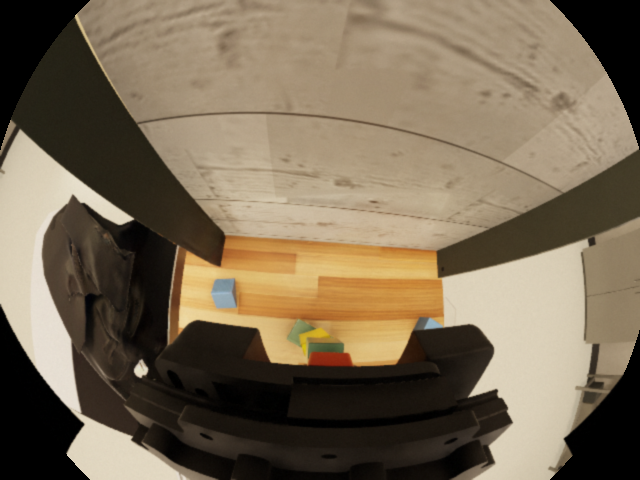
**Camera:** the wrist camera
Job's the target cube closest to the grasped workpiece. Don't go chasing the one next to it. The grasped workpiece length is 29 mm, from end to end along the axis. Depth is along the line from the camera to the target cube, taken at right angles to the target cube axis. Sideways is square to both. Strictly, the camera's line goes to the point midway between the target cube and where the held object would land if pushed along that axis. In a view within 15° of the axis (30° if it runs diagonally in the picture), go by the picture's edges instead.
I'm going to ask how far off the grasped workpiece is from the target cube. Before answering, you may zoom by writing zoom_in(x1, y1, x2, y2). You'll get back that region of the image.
zoom_in(290, 320, 390, 420)
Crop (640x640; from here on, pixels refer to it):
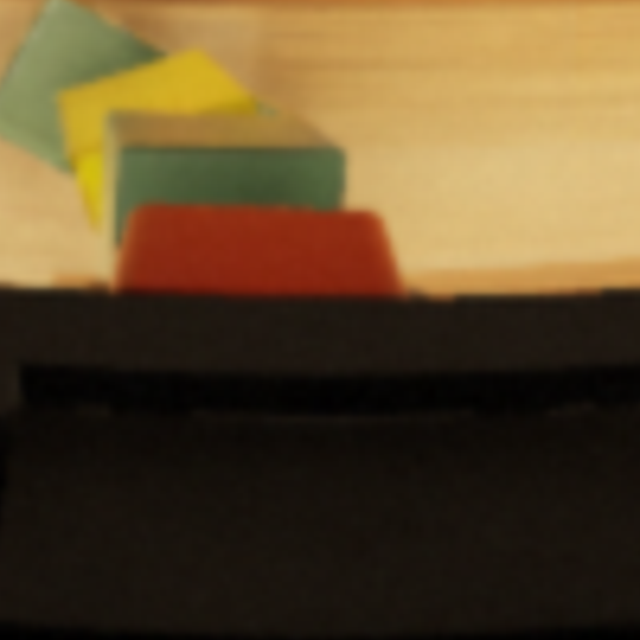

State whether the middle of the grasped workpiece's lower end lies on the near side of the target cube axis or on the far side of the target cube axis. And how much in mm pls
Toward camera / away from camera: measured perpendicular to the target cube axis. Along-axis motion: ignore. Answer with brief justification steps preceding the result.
Leading end at [252, 321], target cube at [229, 257]
Gap along the axis ≈ 17.9 mm
Pushed straight on, it lands at [230, 280]
Its miss has a component of 20.6 px to the far side
Scale that way ≈ 7.31 px/mm
Offset = 20.6 / 7.31 = 2.8 mm
=> 2.8 mm to the far side

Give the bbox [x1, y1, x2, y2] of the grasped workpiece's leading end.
[120, 199, 388, 431]

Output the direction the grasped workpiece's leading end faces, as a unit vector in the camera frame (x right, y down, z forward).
[0.04, 0.18, 0.98]

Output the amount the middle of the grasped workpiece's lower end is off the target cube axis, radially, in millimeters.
3.1
